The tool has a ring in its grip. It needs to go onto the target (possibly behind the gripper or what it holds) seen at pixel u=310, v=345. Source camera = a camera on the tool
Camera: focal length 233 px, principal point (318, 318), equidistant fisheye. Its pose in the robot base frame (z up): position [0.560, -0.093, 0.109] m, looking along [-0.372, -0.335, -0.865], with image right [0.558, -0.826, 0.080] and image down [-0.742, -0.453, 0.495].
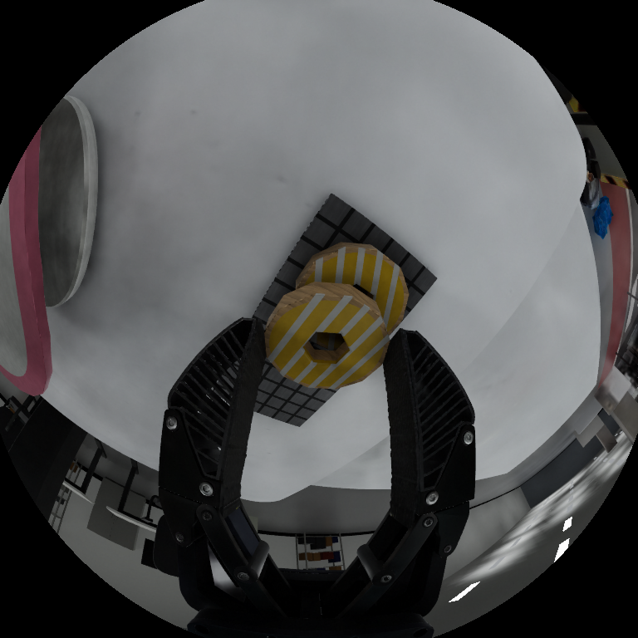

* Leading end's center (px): (326, 334)
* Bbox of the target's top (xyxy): [211, 192, 438, 427]
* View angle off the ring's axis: 39 degrees
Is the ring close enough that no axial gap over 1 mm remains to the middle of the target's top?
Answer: No
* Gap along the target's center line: 14.7 mm
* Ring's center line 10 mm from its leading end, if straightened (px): (329, 347)
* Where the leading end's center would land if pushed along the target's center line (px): (323, 319)
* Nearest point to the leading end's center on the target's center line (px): (311, 362)
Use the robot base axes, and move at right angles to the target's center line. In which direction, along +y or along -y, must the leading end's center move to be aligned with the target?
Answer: -y
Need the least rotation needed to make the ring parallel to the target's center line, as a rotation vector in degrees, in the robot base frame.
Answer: [2, 8, 0]
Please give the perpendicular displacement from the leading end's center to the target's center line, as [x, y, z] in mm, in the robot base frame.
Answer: [-18.1, -3.6, 0.0]
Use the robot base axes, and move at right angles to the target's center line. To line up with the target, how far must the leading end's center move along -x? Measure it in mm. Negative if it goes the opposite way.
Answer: 18.1
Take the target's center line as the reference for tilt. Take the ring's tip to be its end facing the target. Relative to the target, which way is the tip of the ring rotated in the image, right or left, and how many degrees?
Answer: Right, 7 degrees
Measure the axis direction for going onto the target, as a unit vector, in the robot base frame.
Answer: [0.00, 0.00, -1.00]
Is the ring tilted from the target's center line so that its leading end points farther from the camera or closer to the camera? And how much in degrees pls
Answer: Closer, 4 degrees
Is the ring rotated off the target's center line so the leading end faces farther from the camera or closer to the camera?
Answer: Closer
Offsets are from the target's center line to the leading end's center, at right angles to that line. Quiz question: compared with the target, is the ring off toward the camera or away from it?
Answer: Toward it
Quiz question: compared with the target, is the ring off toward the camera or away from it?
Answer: Toward it
